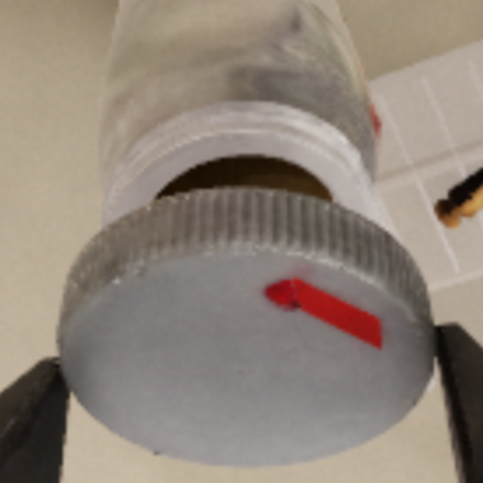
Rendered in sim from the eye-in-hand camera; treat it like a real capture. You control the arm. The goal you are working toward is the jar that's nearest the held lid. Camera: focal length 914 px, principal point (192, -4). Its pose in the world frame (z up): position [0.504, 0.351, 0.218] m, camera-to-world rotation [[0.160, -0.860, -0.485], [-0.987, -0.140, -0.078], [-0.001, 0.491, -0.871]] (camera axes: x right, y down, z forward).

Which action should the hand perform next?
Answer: Swing the held lid's tail end 3° right and 5° toward the camera, pivoting on its leading end. Move the held lid 5.5 mm away from the camera. Then slide it straight on.

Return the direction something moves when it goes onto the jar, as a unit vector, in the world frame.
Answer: [0.00, 0.00, -1.00]

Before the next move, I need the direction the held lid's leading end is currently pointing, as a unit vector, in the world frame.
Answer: [0.10, -0.03, -0.99]

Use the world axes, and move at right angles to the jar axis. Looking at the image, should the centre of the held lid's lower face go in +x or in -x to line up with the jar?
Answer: -x

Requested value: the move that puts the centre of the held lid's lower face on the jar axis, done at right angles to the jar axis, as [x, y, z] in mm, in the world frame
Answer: [-5.4, -1.4, 0.0]

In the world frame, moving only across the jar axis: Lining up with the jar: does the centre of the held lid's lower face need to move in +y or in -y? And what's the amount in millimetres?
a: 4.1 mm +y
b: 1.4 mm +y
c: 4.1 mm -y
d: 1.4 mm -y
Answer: d
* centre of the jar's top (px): (240, 239)
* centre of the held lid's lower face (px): (244, 312)
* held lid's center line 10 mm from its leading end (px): (244, 377)
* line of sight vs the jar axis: 44°
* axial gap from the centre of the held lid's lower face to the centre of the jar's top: 19.8 mm
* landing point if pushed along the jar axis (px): (238, 213)
